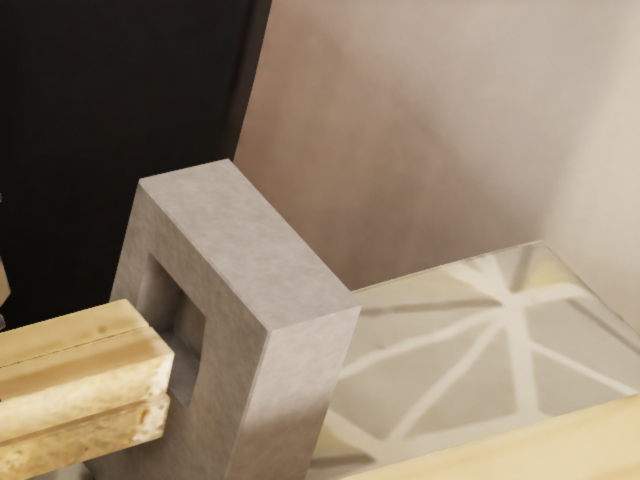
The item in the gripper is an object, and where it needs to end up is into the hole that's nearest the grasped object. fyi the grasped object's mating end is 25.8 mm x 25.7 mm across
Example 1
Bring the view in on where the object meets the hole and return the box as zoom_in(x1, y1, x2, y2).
zoom_in(0, 90, 390, 480)
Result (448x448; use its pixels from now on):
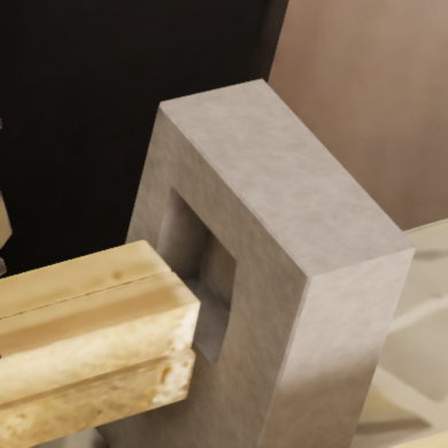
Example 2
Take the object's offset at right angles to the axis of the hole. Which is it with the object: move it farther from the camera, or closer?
Move it closer to the camera, 10.8 mm.
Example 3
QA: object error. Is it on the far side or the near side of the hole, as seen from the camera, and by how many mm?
Far side, 10.8 mm
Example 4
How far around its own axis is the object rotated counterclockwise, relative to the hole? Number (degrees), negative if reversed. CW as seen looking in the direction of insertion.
3
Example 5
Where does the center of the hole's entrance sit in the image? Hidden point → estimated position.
[193, 277]
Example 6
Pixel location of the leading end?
[167, 317]
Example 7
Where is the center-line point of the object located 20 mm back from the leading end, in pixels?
[89, 340]
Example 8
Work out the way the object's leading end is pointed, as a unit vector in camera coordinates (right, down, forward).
[0.80, -0.22, 0.56]
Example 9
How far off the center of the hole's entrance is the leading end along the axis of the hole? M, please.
0.0027 m
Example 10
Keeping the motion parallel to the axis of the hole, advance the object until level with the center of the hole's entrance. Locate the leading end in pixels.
[177, 314]
